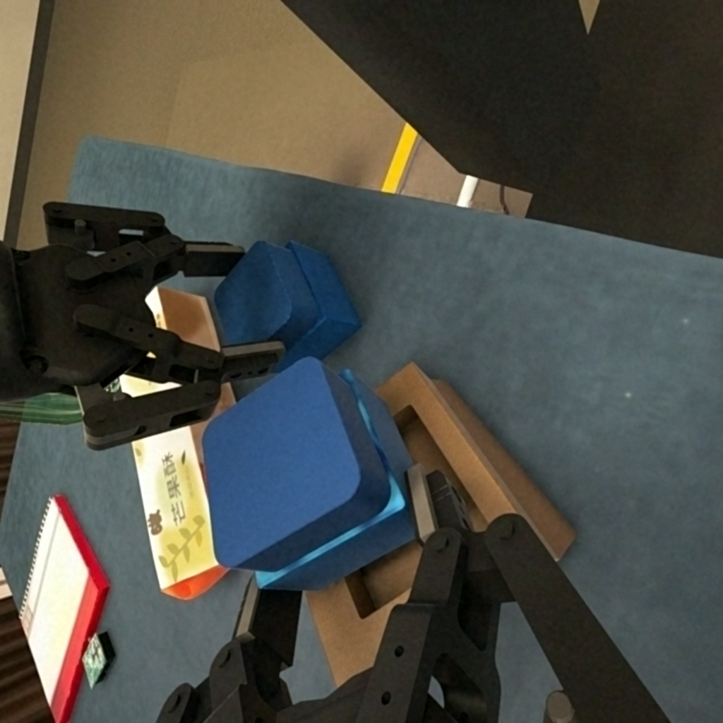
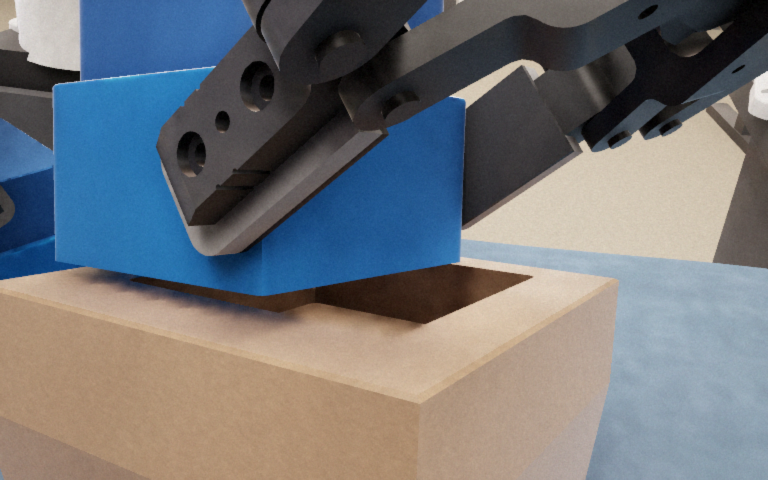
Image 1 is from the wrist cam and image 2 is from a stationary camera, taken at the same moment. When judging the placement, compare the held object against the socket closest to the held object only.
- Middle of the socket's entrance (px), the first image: (387, 503)
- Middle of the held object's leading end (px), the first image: (352, 489)
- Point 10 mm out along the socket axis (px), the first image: (377, 500)
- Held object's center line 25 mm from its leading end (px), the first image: (322, 476)
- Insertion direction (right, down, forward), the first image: [0.48, 0.39, 0.79]
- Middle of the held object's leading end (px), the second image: (266, 261)
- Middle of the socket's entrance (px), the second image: (344, 277)
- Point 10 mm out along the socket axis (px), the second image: (345, 233)
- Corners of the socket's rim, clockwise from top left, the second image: (124, 279), (315, 244), (536, 276), (394, 337)
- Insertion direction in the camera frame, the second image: [-0.04, 0.99, 0.15]
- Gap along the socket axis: 3.5 mm
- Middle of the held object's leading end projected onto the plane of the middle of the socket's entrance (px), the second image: (265, 276)
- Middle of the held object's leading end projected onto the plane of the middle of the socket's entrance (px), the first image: (356, 490)

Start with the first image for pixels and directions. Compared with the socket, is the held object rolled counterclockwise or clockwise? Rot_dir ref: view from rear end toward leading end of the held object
Clockwise

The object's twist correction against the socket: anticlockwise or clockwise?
The twist correction is anticlockwise.

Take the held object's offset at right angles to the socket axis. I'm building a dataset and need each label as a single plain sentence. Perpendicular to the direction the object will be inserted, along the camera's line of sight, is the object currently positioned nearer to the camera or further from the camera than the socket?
It is positioned further from the camera.

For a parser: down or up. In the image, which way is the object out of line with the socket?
up

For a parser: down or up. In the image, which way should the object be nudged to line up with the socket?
down

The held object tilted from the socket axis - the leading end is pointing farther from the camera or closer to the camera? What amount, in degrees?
0°

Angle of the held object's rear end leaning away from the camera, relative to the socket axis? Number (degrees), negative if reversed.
0

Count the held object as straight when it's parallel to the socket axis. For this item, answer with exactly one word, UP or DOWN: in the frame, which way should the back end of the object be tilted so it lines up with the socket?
DOWN

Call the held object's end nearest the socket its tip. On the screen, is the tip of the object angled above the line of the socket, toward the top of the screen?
No

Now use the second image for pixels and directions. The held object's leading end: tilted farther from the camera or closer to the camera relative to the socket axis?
Closer

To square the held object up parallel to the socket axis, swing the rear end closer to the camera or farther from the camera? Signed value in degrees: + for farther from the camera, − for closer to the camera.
-3
